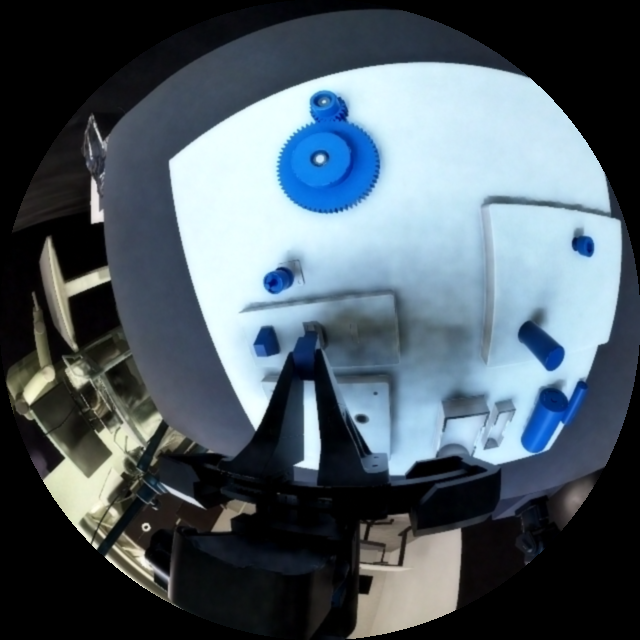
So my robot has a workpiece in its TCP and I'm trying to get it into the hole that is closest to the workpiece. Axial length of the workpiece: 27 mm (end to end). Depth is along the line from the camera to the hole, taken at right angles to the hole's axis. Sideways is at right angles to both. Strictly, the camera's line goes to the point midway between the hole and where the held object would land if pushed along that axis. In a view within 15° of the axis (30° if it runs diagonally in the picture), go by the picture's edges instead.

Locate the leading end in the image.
(313, 341)
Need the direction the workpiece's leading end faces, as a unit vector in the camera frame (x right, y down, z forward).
[0.14, -0.48, 0.86]
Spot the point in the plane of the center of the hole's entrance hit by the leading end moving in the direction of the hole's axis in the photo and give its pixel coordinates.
(316, 336)
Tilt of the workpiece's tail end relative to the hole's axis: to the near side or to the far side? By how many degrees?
Far side, 1°
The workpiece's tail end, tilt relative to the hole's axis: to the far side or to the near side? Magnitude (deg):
Far side, 1°
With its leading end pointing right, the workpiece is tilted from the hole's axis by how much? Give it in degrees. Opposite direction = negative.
-10
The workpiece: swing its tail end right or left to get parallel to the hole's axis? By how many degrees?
Left, 10°
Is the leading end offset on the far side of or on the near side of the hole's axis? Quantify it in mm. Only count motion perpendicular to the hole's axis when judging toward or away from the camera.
Near side, 0.3 mm
